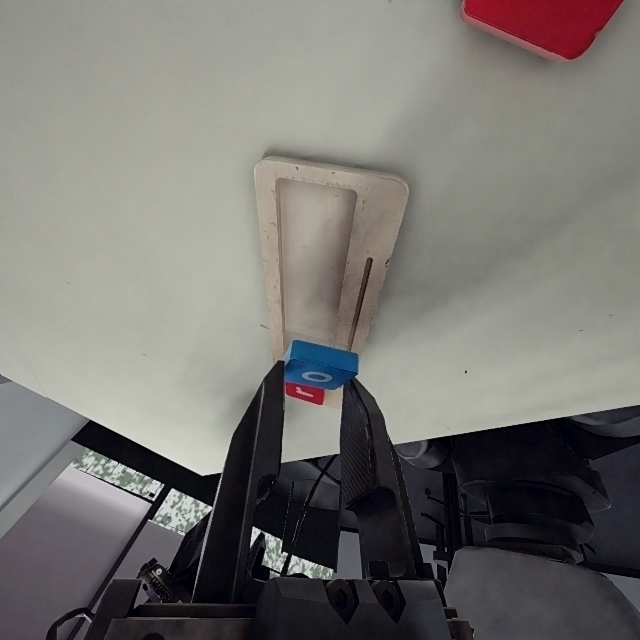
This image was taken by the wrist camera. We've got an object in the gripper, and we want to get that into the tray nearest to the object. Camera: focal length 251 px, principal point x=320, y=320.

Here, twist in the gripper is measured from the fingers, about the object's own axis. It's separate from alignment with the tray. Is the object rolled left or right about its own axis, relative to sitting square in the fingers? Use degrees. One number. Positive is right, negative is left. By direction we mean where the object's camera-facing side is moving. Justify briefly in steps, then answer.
Across its leading end, its midline runs from x=285, y=352 to x=346, y=365
Square in the fingers, that would run from x=285, y=352 to x=347, y=365
So it's rolled about 0°
So: 0
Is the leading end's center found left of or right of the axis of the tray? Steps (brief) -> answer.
Leading end at x=317, y=358, tray at x=308, y=309
Gap along the axis ≈ 28.0 mm
Pushed straight in, it lands at x=331, y=322
Its miss has a component of 25.7 px right
Scale that way ≈ 1.72 px/mm
Offset = 25.7 / 1.72 = 14.9 mm
So: Right
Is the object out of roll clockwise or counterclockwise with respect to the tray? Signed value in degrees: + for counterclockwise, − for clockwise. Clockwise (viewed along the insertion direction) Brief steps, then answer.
Across its leading end, its midline runs from x=285, y=352 to x=346, y=365
Matched to the tray, that would run from x=285, y=355 to x=349, y=361
So it's rolled about 18° clockwise
So: -18
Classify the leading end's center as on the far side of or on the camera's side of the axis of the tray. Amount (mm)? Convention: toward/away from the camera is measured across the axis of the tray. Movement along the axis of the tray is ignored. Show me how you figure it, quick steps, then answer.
Leading end at x=317, y=358, tray at x=308, y=309
Gap along the axis ≈ 28.0 mm
Pushed straight in, it lands at x=331, y=322
Its miss has a component of 2.4 px away from the camera
Scale that way ≈ 1.23 px/mm
Offset = 2.4 / 1.23 = 2.0 mm
So: Far side, 2.0 mm
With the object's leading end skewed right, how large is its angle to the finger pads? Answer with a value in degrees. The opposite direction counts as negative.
-1
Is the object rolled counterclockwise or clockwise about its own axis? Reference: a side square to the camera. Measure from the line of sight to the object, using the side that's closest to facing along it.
Clockwise
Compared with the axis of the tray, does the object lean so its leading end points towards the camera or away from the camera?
Towards
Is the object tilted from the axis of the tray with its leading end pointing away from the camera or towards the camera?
Towards
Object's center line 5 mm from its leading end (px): x=316, y=368
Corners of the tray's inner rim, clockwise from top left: x=273, y=176, x=358, y=190, x=327, y=381, x=283, y=368
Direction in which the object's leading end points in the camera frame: [0.09, -0.85, 0.52]
